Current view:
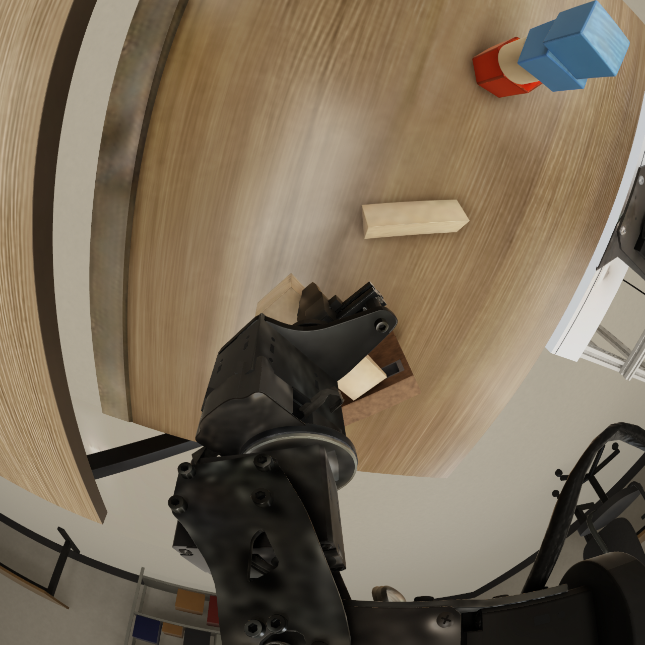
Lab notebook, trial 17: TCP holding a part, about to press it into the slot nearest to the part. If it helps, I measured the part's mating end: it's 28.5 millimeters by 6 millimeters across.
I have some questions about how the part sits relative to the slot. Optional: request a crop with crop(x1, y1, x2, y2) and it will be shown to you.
crop(210, 240, 430, 460)
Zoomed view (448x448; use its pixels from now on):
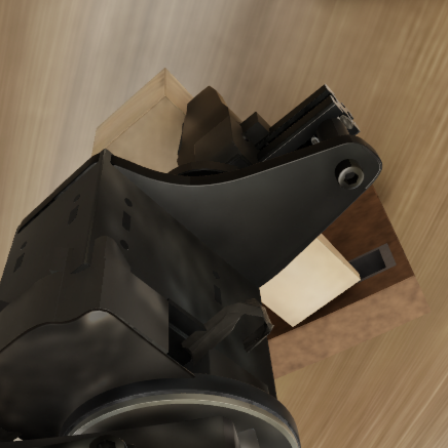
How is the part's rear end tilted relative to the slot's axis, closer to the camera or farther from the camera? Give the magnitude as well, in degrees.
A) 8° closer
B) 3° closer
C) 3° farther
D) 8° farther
C
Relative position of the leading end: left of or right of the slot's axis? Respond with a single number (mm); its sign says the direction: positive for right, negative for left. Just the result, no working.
-7.9
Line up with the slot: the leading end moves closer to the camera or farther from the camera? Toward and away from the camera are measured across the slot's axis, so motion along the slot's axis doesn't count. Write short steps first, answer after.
Leading end at [326, 301], slot at [339, 278]
Gap along the axis ≈ 7.1 mm
Pushed straight in, it lands at [334, 315]
Its miss has a component of 30.0 px closer to the camera
Scale that way ≈ 1.84 px/mm
Offset = 30.0 / 1.84 = 16.3 mm
=> Farther
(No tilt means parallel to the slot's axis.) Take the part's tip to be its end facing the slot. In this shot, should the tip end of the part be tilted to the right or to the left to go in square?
It should be tilted to the left.
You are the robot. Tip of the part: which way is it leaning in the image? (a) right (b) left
a
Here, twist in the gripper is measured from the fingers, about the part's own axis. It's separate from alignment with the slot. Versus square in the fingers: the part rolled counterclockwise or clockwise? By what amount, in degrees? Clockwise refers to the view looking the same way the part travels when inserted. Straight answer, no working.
0°
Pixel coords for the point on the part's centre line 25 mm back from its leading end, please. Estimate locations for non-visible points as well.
[279, 257]
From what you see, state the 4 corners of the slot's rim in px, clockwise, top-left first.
[294, 287], [378, 249], [386, 267], [299, 307]
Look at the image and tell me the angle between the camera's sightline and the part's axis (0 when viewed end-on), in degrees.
55
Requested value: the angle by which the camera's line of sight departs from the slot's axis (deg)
51
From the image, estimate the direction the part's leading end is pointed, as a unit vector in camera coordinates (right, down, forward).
[0.66, 0.65, 0.37]
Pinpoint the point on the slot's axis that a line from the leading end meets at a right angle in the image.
[332, 264]
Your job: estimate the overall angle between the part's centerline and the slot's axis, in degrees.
14
